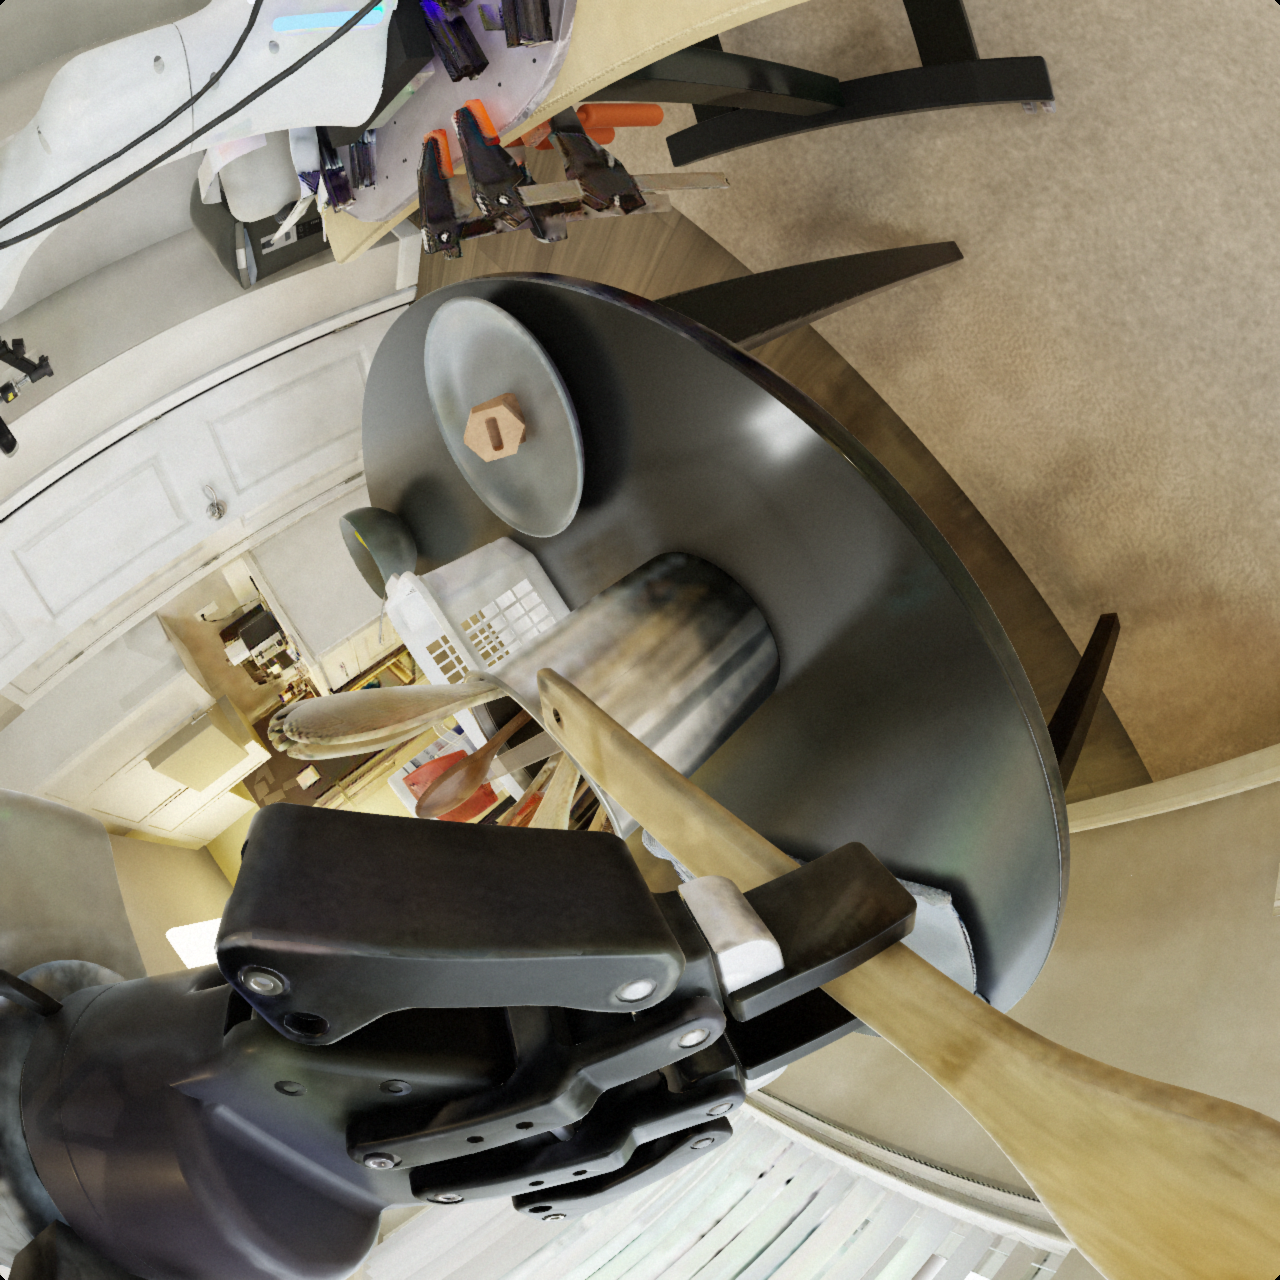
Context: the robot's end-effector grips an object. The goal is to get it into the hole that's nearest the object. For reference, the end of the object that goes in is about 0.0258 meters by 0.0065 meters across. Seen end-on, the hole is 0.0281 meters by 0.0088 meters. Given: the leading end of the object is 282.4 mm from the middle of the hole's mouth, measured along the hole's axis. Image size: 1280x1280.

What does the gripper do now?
Swing the object's rear end 16.1° to the left and 17.1° further from the camera, pivoting on its leading end. Roll it 10.8° anticlockwise, as seen from its rear end. Then guide it straight in.
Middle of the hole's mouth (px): [494, 434]
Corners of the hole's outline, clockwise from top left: [483, 418], [495, 415], [504, 449], [493, 452]
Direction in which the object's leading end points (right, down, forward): [-0.49, -0.29, 0.82]
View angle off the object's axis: 31.3°
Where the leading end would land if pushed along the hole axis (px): [494, 433]
